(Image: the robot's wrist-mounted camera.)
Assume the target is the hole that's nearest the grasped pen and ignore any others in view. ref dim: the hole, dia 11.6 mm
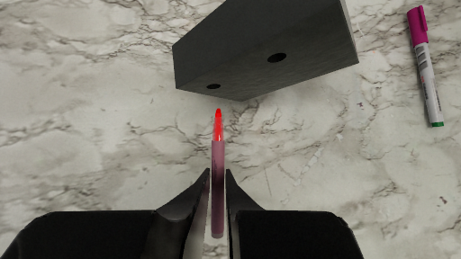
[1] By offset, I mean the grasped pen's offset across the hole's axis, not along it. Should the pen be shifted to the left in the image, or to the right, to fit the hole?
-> It should be shifted to the left.
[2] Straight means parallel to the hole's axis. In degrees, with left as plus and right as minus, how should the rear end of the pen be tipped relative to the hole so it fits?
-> -7°
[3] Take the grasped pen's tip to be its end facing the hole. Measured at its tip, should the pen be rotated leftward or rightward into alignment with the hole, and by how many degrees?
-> Leftward, 7°
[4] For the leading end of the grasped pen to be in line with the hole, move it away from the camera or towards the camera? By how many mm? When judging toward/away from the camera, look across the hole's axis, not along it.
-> Can't tell exactly from this view: probably between 2.0 mm towards and 8.0 mm away. I'd look again from closer, or from another side.
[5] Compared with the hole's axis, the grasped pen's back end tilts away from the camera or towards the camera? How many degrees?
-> away, 9 degrees
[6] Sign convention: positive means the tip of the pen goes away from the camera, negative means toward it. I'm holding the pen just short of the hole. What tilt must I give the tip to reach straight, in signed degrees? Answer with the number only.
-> 9
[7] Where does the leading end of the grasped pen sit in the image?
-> (218, 108)
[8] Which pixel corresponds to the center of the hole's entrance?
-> (213, 86)
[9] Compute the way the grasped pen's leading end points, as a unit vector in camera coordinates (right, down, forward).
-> [0.01, -1.00, -0.04]
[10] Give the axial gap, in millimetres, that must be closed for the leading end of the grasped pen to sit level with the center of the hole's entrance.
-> 18.1 mm
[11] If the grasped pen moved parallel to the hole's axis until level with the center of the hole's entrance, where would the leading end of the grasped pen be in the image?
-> (215, 86)
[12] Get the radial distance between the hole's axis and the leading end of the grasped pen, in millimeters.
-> 1.8 mm
